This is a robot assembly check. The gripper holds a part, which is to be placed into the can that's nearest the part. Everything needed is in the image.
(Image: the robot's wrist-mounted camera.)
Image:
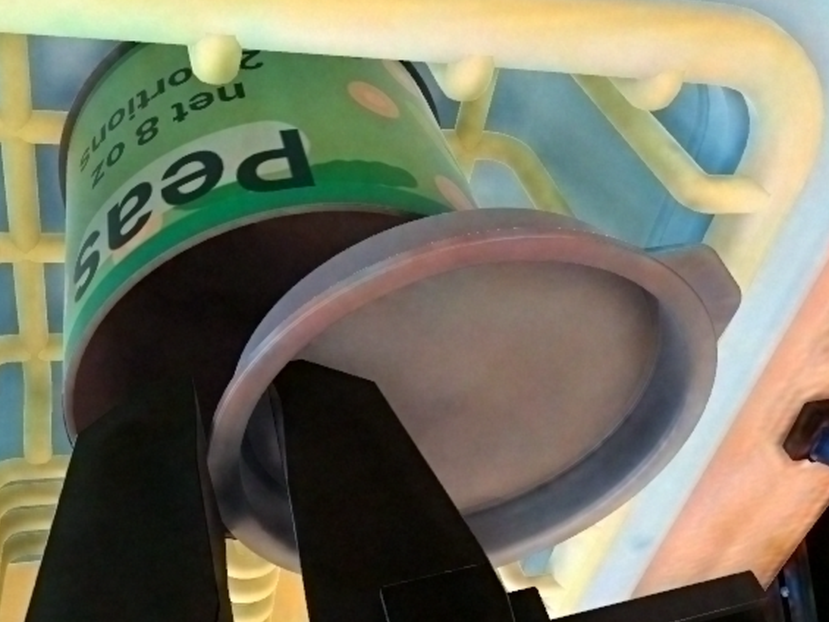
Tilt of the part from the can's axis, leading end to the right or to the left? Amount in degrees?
1 degree right

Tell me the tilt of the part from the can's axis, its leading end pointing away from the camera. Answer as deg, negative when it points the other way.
-1

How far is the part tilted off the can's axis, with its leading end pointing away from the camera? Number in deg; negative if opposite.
-1
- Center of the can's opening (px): (313,395)
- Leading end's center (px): (452,382)
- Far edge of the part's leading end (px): (479,500)
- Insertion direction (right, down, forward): [-0.27, -0.66, 0.71]
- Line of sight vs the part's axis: 50 degrees
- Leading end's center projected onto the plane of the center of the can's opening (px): (442,356)
